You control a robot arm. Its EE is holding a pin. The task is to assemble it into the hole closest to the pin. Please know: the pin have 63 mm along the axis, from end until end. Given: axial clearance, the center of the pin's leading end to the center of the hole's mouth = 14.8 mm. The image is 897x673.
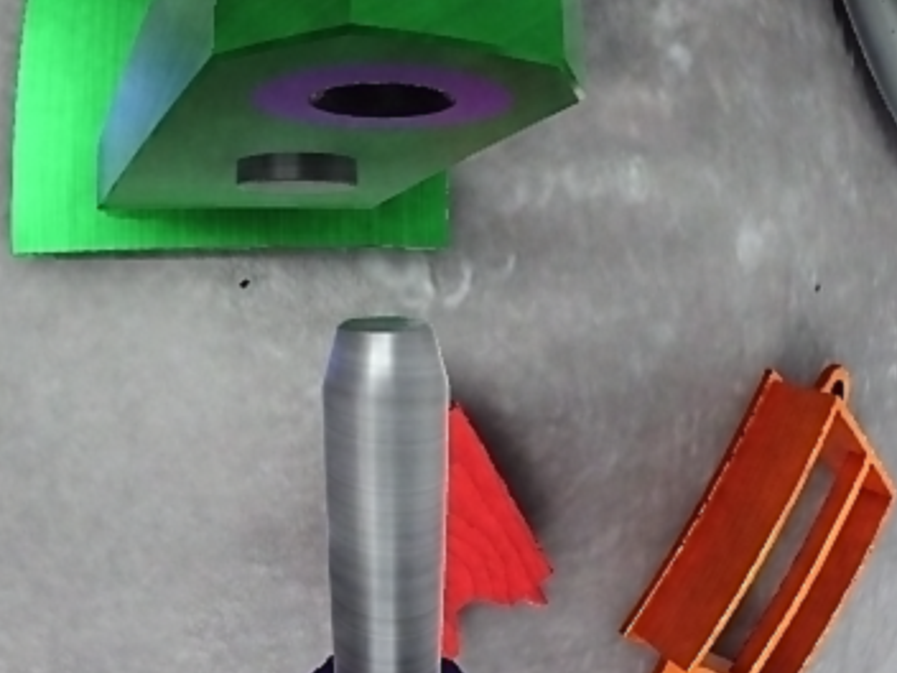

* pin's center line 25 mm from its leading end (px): (386, 657)
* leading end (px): (385, 321)
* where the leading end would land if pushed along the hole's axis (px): (383, 83)
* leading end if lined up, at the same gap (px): (383, 313)
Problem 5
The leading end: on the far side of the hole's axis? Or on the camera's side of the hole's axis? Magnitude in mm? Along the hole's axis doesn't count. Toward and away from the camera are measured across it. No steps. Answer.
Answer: camera's side, 4.6 mm
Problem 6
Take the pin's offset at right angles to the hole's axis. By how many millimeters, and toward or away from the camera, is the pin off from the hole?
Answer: 4.6 mm toward the camera.
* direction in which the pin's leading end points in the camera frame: [-0.01, -0.99, -0.16]
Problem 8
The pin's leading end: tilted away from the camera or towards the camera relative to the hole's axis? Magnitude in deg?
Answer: 0 degrees
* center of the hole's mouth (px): (381, 100)
